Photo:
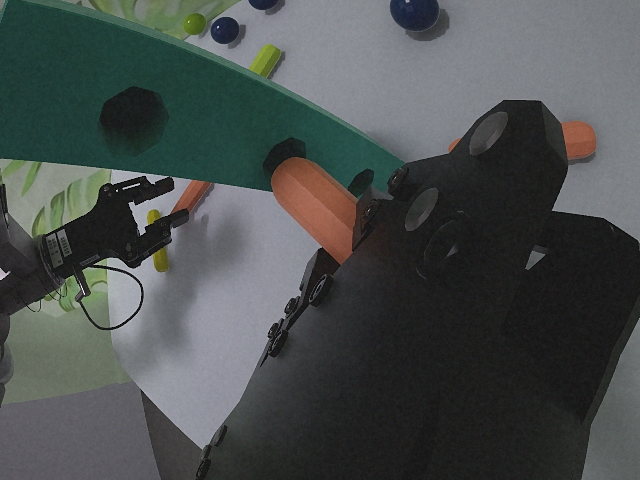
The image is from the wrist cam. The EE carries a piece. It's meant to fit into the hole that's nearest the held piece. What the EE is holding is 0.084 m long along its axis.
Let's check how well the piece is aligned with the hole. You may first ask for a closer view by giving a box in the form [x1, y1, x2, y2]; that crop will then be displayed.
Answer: [180, 100, 350, 270]
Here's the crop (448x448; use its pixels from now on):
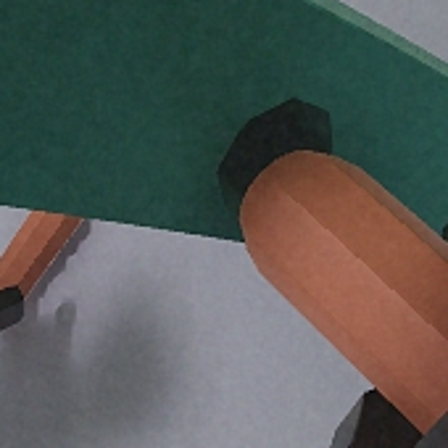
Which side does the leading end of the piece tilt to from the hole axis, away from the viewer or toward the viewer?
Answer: Toward
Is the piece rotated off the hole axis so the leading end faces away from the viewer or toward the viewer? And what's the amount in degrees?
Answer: Toward, 11.3 deg
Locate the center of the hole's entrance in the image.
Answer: (277, 160)
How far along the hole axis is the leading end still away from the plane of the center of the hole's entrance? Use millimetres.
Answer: 6.9 mm
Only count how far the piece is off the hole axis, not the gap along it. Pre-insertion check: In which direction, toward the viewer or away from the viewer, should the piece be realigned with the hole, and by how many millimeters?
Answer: Away from the viewer, 3.7 mm
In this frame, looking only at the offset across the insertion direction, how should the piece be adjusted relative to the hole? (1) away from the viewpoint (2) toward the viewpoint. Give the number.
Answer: 1
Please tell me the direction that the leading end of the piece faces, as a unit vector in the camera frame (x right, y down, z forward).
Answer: [-0.69, -0.67, 0.26]
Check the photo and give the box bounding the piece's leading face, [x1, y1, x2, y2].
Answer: [233, 145, 316, 232]
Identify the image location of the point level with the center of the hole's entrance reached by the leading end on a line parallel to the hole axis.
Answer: (250, 164)
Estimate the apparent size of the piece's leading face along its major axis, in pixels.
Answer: 110 px
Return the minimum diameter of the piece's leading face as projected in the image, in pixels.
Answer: 53 px
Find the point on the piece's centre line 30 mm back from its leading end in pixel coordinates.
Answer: (429, 330)
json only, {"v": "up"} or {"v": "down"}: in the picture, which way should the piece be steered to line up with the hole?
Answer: {"v": "up"}
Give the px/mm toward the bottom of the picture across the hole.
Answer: 6.7
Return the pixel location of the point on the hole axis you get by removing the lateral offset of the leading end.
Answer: (303, 184)
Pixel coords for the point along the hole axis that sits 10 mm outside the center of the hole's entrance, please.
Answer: (316, 196)
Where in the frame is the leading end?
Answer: (276, 189)
